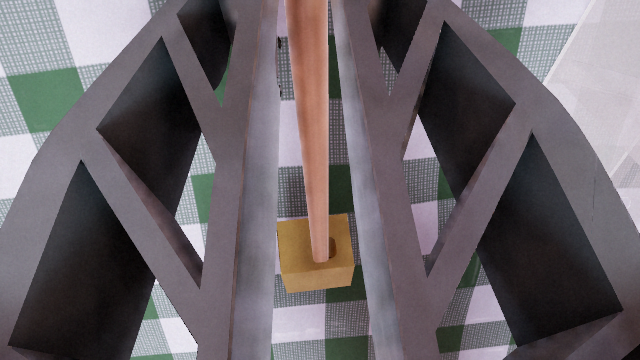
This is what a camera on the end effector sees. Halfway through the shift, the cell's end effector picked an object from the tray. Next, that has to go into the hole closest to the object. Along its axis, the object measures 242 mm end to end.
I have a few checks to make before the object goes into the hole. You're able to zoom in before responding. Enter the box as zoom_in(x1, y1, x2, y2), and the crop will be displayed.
zoom_in(280, 200, 380, 300)
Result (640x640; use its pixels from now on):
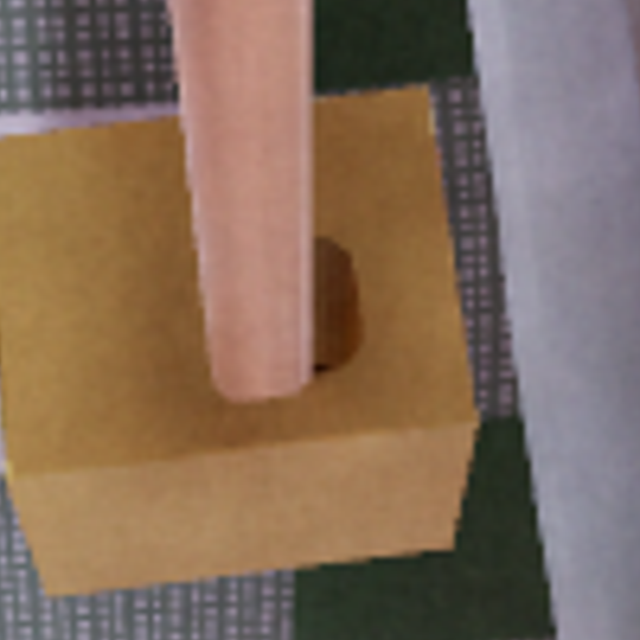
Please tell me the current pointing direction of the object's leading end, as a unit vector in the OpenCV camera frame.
[0.02, 0.37, 0.93]
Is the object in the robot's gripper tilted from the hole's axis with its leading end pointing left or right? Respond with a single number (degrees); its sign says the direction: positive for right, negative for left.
0.3
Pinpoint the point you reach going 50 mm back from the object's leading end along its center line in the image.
(243, 92)
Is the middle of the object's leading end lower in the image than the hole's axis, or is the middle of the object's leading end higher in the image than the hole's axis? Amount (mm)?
Lower, 3.7 mm
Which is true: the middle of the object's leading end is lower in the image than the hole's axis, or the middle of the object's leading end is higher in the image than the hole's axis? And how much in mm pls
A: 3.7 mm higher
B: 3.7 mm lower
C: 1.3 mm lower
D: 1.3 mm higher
B
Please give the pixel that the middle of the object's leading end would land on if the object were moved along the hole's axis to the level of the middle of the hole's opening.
(259, 365)
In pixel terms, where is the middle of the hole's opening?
(288, 307)
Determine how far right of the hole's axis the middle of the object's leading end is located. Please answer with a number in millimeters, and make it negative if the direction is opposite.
-1.8
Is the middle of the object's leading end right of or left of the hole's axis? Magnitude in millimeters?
Left, 1.8 mm
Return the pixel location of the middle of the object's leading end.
(259, 354)
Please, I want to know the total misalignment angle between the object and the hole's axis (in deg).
0.3°
